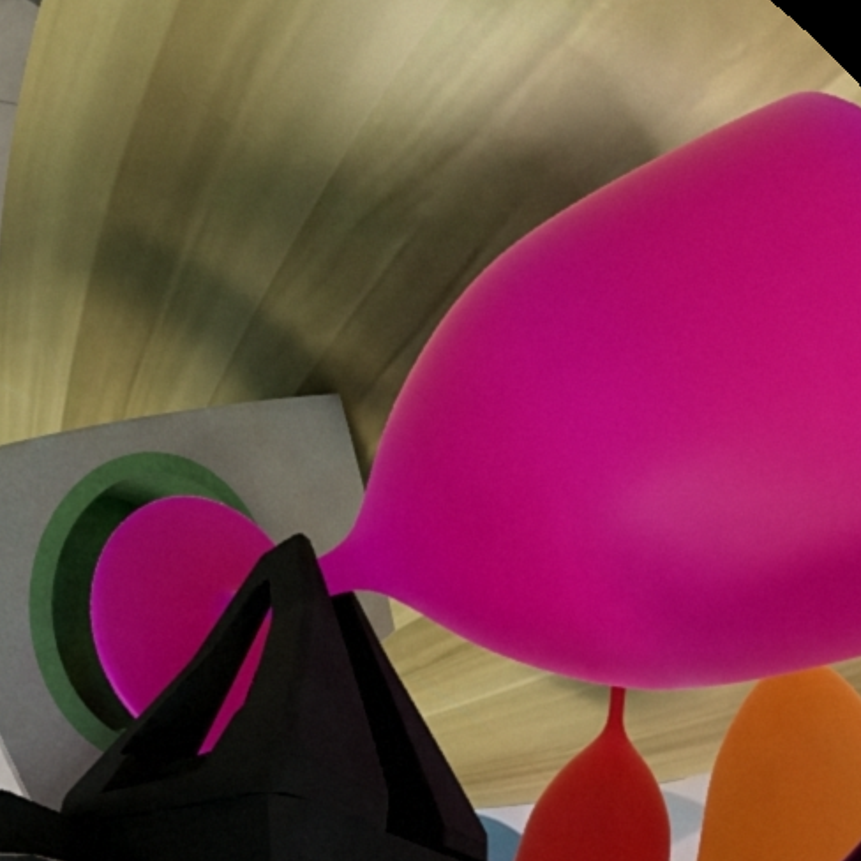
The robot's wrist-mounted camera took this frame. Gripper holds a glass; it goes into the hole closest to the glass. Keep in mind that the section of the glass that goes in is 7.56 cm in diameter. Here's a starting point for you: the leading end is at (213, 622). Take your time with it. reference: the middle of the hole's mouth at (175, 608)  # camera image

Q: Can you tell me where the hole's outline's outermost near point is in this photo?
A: (51, 613)
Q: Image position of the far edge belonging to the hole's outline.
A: (266, 605)
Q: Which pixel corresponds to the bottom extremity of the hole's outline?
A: (183, 743)
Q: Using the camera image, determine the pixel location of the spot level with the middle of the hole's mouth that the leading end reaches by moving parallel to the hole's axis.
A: (189, 623)
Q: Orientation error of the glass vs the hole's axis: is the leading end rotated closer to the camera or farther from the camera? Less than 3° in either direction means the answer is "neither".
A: Farther
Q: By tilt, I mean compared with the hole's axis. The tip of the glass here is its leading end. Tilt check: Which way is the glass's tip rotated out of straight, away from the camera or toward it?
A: The tip is rotated 5.8° away from the camera.
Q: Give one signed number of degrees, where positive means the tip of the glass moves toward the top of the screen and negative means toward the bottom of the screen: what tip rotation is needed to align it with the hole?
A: 12.7
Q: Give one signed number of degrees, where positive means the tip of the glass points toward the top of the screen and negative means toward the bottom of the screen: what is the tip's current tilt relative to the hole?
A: -12.7
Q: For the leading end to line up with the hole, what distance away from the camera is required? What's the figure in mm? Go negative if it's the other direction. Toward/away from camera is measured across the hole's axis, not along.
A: -4.8
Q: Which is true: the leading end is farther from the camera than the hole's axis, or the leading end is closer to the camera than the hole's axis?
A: Farther
